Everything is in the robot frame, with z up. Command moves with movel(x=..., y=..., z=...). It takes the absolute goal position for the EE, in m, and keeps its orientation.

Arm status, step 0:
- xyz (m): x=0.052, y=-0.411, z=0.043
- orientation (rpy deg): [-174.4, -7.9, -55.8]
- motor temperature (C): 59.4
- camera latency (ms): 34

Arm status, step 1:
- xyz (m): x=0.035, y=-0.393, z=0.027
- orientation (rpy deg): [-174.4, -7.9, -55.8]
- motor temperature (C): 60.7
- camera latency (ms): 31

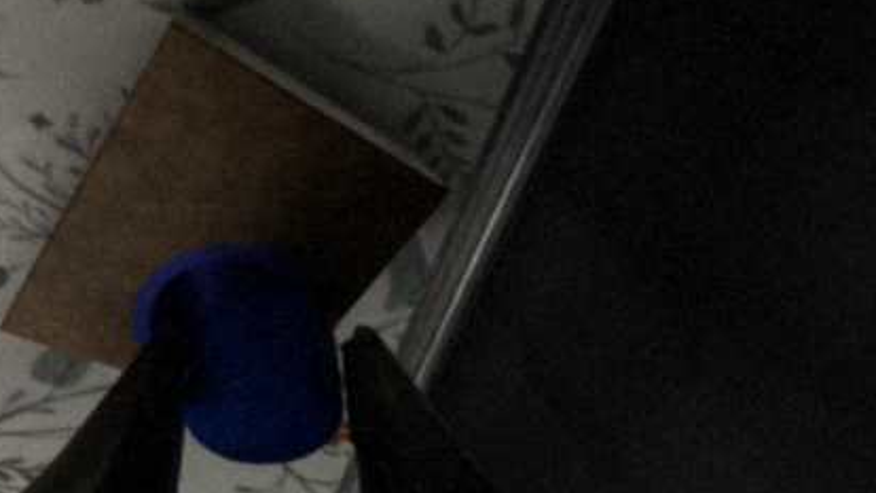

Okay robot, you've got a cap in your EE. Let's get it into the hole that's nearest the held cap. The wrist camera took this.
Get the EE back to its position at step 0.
movel(x=0.052, y=-0.411, z=0.043)

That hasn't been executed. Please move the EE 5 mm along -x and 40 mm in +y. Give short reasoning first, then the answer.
Now at x=0.035, y=-0.393, z=0.027
Move by x=-0.005, y=0.040, z=0.000
x: 0.035 - 0.005 = 0.030
y: -0.393 + 0.040 = -0.353
z: 0.027 + 0.000 = 0.027
Answer: movel(x=0.030, y=-0.353, z=0.027)

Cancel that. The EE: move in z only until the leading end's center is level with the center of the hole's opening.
movel(x=0.035, y=-0.393, z=0.022)
